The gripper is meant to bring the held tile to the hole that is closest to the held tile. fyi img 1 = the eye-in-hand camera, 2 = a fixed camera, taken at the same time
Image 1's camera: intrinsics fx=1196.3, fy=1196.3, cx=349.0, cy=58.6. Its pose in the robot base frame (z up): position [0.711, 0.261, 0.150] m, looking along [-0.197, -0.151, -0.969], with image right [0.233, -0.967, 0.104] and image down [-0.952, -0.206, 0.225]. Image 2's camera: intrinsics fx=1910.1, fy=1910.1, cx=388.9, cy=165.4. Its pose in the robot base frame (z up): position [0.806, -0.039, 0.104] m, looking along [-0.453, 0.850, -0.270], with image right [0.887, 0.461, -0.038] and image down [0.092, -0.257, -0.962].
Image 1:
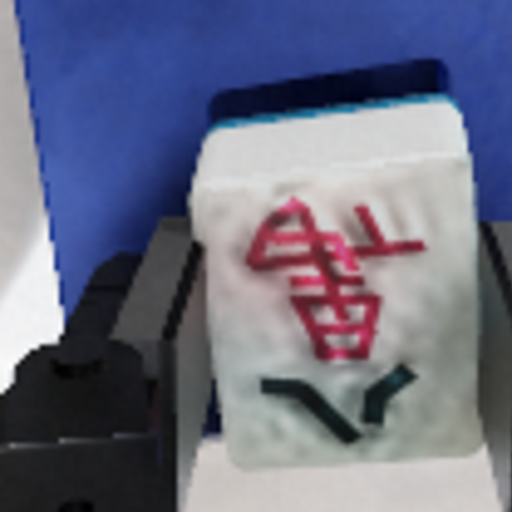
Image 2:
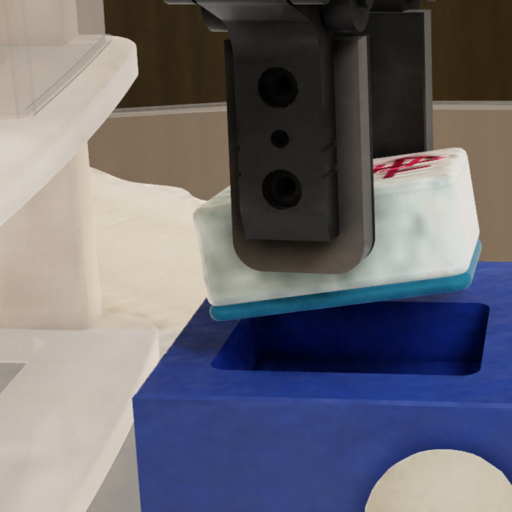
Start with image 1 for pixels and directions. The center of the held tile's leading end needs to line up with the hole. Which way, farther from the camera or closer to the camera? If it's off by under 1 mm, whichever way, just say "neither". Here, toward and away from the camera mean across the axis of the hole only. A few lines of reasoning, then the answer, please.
Image 1: leading end at (343, 245), hole at (340, 220)
Image 2: leading end at (355, 285), hole at (359, 335)
Let g be the gap along the axis, d the offset away from image 1's camera, and s the offset to the right in image 1
s ≈ -0.5 mm
In image 1 it looks 3.5 mm out along the axis: 0.37 g + 0.93 d = 3.5
In image 2 it looks 8.6 mm out along the axis: 0.94 g + 0.01 d - 0.35 s = 8.6
Solving: g = 9.0 mm, d = 0.2 mm
=> neither
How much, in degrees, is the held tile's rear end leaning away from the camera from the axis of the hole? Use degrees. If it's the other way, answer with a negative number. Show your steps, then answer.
Leading end at (343, 245)
10 mm back along its center line: (343, 285)
If it were straight, that would be at (351, 274)
The difference has a component of 8.9 px farther from the camera
At about 7.14 px/mm, that's 8.9 / 7.14 = 1.2 mm
Its rear end leans asin(1.2 / 10) = 7° that way, so its leading end points closer to the camera
=> 7
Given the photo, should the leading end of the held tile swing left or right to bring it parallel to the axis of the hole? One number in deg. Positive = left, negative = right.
8
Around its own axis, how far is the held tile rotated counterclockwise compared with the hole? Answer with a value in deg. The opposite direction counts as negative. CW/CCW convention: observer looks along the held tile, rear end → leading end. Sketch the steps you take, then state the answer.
Across its leading end, its midline runs from (221, 254) to (466, 236)
Matched to the hole, that would run from (221, 254) to (466, 237)
So it's rolled about 0°
=> 0
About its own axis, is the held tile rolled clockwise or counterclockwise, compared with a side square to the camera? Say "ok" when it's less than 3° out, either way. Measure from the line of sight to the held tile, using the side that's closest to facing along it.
counterclockwise
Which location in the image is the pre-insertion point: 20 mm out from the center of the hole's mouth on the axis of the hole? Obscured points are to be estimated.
(355, 275)
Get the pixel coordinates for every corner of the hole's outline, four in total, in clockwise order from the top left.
(203, 83), (448, 56), (467, 347), (237, 377)
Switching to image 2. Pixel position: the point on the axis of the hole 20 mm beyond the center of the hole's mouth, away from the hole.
(354, 224)
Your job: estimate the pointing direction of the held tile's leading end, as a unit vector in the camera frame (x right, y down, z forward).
[0.16, 0.98, 0.14]
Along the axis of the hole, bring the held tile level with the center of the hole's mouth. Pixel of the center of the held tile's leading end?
(357, 334)
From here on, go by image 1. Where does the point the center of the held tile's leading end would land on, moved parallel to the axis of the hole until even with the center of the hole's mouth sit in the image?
(337, 222)
